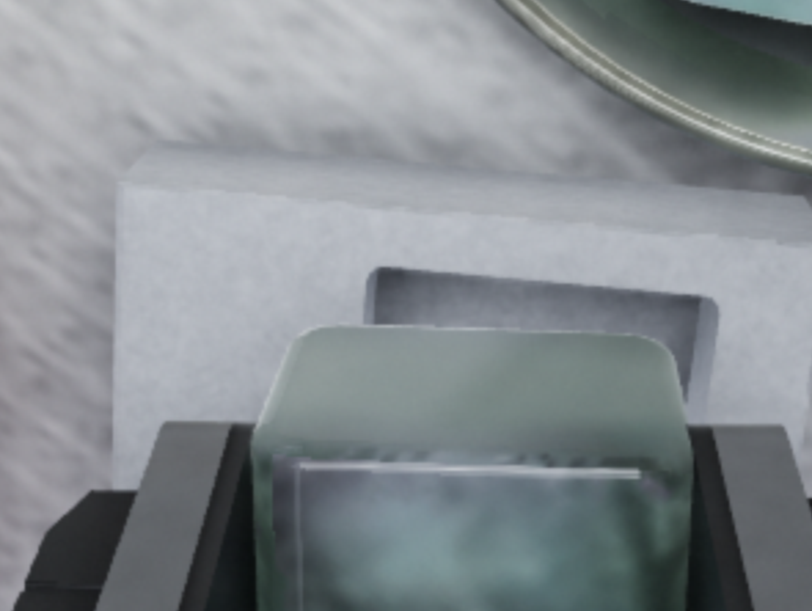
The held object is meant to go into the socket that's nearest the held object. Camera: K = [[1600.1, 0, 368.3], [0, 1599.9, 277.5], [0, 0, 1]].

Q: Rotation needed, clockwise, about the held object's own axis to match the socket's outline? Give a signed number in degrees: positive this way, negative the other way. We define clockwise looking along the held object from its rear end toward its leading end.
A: 4
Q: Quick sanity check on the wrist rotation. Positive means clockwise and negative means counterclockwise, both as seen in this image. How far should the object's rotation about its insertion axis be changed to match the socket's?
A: 4°
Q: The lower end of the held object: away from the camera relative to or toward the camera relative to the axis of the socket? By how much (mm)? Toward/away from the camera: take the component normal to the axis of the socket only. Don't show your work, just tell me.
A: toward, 10 mm
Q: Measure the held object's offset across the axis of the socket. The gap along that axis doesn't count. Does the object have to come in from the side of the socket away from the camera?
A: No
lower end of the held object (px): (479, 426)
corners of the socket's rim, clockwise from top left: (366, 265), (722, 297), (692, 510), (352, 475)
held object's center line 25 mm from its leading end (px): (466, 575)
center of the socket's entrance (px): (531, 389)
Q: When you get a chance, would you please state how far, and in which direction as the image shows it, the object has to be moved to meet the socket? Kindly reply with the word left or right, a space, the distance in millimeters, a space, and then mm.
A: right 5 mm
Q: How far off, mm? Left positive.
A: 5 mm
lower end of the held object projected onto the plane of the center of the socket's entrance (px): (489, 294)
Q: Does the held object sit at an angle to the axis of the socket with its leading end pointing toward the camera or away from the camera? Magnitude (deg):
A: toward, 1°
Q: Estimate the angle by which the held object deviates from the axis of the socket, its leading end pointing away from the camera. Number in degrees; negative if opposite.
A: -1
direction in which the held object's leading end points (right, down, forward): [0.10, -0.32, 0.94]
